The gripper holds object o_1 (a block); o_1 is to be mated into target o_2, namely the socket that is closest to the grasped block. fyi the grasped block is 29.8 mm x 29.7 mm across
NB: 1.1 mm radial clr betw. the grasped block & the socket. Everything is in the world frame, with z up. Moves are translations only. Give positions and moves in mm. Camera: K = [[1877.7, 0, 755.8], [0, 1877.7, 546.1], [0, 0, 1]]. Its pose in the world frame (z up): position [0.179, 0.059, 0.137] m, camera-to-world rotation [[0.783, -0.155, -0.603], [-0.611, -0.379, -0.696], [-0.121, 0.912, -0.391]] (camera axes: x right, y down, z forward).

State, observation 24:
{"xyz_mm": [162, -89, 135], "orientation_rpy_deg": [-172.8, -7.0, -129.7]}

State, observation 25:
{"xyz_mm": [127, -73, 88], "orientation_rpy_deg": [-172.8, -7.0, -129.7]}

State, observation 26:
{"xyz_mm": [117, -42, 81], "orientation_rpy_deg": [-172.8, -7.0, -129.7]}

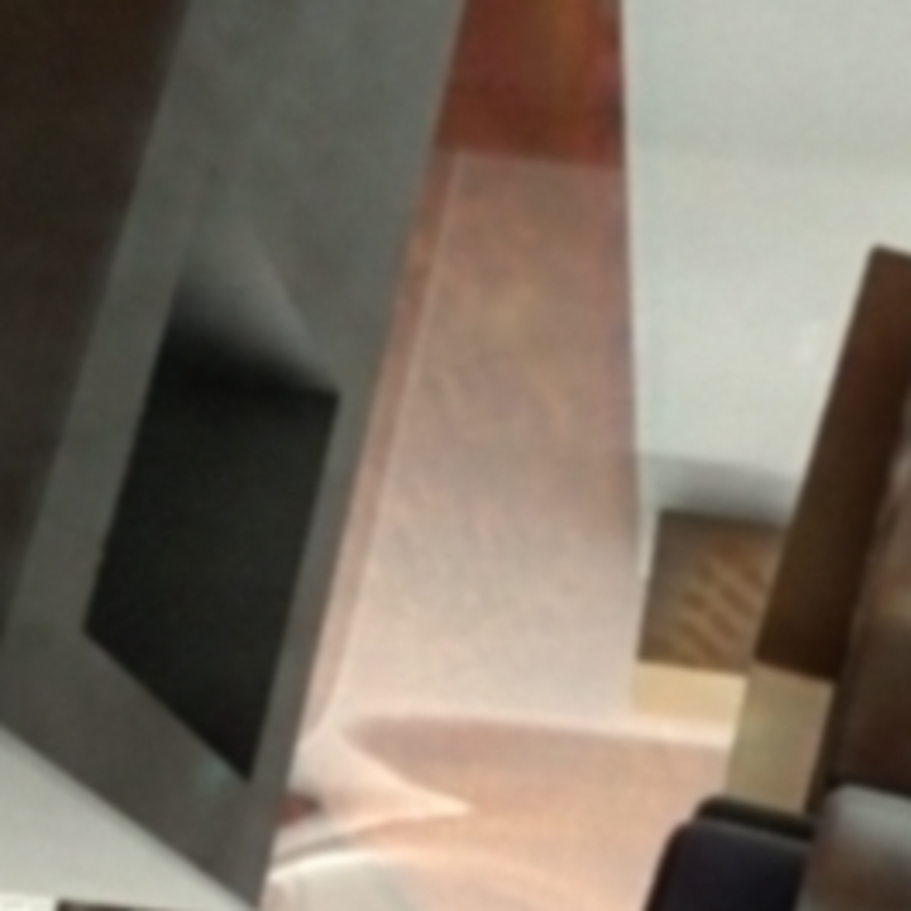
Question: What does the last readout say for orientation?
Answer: [-172.8, -7.0, -129.7]
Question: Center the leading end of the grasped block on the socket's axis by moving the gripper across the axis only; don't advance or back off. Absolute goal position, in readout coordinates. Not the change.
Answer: [118, -41, 82]
